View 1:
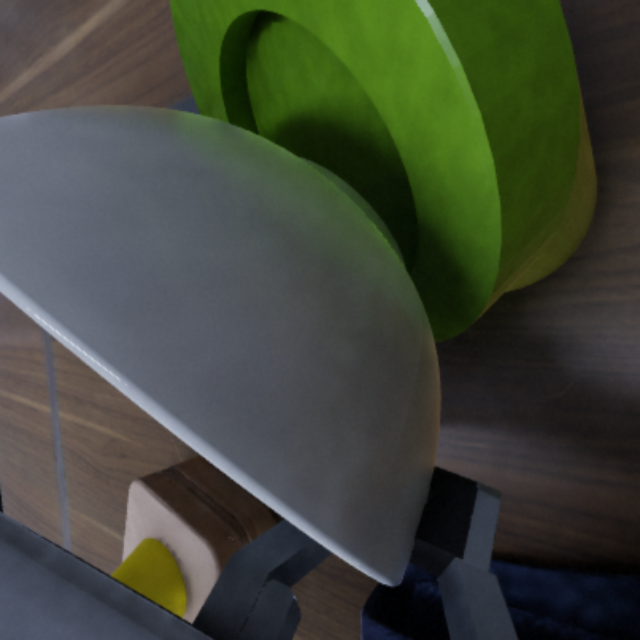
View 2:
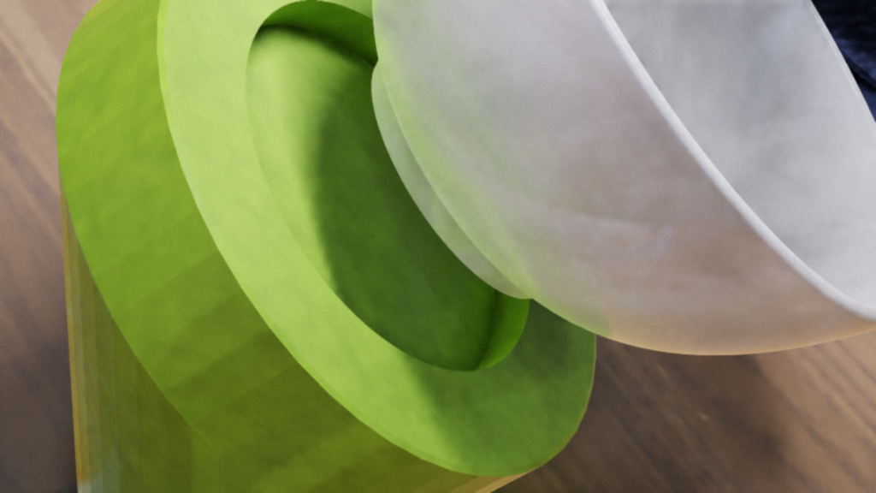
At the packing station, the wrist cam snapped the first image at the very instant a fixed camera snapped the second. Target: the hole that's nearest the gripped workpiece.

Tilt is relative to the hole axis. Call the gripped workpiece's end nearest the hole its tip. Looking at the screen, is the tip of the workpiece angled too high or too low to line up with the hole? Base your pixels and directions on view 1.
Too high
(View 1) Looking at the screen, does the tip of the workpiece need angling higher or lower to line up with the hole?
Lower
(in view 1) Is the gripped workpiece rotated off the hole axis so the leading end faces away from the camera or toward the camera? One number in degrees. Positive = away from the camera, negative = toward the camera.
+3
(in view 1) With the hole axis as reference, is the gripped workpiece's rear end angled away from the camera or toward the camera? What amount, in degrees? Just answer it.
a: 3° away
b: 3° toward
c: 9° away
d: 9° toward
b
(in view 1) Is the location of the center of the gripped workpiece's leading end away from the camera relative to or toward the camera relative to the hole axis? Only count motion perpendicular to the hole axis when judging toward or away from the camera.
away
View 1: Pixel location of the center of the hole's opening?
(311, 180)
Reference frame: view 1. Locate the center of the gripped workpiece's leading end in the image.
(329, 240)
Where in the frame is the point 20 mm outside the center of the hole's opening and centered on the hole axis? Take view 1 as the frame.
(259, 216)
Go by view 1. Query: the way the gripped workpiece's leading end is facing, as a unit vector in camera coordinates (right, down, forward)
[0.61, -0.73, 0.30]
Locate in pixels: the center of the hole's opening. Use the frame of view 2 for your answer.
(394, 182)
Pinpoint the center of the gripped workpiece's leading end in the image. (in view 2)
(461, 175)
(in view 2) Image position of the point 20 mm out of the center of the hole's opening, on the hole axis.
(468, 135)
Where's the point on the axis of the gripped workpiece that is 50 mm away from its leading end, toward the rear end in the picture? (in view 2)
(660, 47)
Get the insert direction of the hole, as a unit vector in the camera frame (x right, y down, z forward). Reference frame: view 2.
[-0.74, 0.44, 0.51]
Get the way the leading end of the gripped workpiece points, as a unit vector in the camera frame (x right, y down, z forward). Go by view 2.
[-0.78, 0.50, 0.38]
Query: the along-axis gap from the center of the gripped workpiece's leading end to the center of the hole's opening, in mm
4.6 mm
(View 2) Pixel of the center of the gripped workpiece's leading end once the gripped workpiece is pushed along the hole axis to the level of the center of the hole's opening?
(445, 185)
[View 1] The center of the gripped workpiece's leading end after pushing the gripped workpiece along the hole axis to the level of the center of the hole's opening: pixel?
(340, 232)
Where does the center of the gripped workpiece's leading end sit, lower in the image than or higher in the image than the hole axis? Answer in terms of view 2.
lower
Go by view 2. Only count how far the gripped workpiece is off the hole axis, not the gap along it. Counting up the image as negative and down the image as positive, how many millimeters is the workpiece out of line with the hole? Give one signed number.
+6.0 mm
